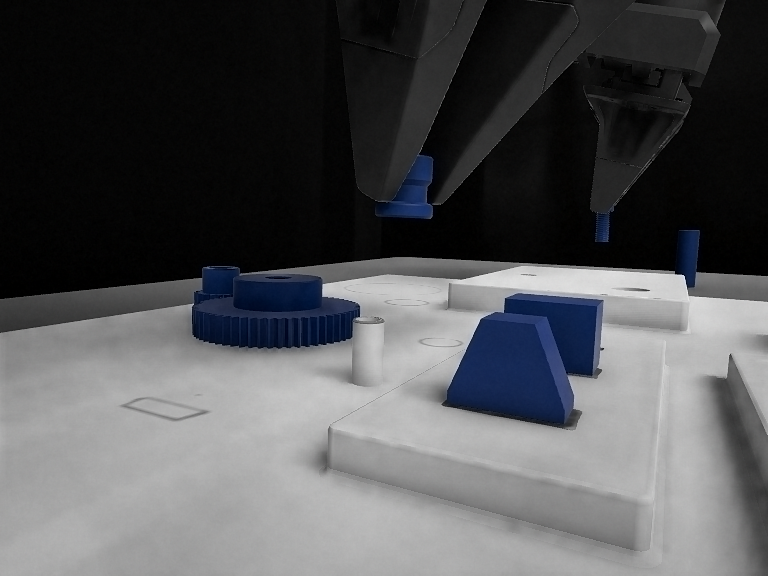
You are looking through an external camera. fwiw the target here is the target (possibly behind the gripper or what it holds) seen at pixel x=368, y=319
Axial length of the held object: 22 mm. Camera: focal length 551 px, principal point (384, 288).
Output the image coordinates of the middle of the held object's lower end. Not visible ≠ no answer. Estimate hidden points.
(403, 217)

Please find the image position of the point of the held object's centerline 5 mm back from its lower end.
(404, 197)

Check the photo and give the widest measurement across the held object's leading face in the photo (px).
57

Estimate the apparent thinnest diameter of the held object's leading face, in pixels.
0

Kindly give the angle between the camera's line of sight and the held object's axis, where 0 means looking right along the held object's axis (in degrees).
90

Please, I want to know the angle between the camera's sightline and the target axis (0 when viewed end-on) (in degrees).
80

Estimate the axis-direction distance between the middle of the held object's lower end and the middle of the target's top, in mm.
26.6

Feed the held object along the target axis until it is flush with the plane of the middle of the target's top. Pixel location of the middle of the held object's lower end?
(400, 320)

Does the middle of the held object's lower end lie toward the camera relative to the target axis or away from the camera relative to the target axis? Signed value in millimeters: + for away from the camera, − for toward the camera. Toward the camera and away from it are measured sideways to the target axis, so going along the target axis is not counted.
-1.4

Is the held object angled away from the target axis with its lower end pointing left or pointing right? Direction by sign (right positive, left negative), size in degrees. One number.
-1

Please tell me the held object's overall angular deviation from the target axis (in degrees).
1
